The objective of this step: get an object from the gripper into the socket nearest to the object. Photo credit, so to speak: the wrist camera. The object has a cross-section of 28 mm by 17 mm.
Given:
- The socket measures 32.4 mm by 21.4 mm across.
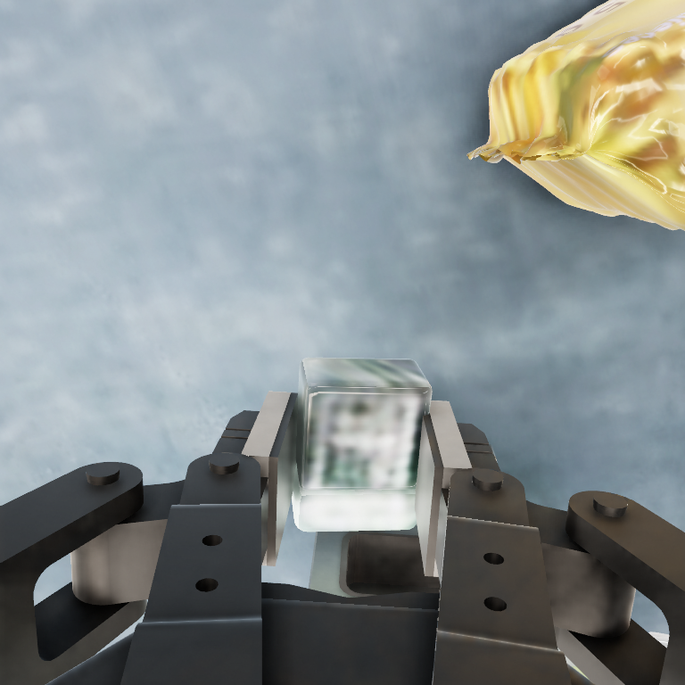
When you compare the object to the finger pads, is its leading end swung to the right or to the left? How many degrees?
Left, 1 deg

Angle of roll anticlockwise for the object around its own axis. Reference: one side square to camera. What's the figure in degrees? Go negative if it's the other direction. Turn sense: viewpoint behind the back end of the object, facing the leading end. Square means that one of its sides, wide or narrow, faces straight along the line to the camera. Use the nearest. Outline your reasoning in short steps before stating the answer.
Across its leading end, its midline runs from (293, 515) to (409, 513)
Square to the camera, that would run from (294, 508) to (411, 519)
So it's rolled about 11° anticlockwise
Answer: 11

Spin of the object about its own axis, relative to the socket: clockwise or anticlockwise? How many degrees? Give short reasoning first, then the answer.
Across its leading end, its midline runs from (293, 515) to (409, 513)
Matched to the socket, that would run from (294, 509) to (411, 519)
So it's rolled about 10° anticlockwise
Answer: Anticlockwise, 10 deg

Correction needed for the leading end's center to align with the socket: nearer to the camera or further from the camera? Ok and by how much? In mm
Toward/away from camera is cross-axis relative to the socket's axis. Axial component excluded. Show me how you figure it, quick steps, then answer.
Leading end at (352, 514), socket at (416, 565)
Gap along the axis ≈ 11.3 mm
Pushed straight in, it lands at (349, 554)
Its miss has a component of 3.7 px further from the camera
Scale that way ≈ 2.71 px/mm
Offset = 3.7 / 2.71 = 1.4 mm
Answer: Nearer, 1.4 mm

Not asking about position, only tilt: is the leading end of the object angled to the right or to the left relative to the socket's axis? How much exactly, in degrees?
Left, 1 deg

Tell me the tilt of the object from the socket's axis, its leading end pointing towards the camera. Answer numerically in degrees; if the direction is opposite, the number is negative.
0

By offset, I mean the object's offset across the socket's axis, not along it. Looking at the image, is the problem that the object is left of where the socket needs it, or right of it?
It's left of it.

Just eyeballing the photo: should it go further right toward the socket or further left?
It should go further right.

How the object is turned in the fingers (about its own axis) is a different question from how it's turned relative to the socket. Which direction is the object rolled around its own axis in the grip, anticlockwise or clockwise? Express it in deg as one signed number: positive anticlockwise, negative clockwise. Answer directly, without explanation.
10

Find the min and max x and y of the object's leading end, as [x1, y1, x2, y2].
[291, 494, 417, 536]

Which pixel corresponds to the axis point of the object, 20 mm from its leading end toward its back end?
(359, 437)

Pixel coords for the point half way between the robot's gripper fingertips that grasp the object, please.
(355, 447)

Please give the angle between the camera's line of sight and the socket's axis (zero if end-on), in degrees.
52 deg

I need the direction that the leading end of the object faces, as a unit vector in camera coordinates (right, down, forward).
[-0.07, 0.94, 0.34]
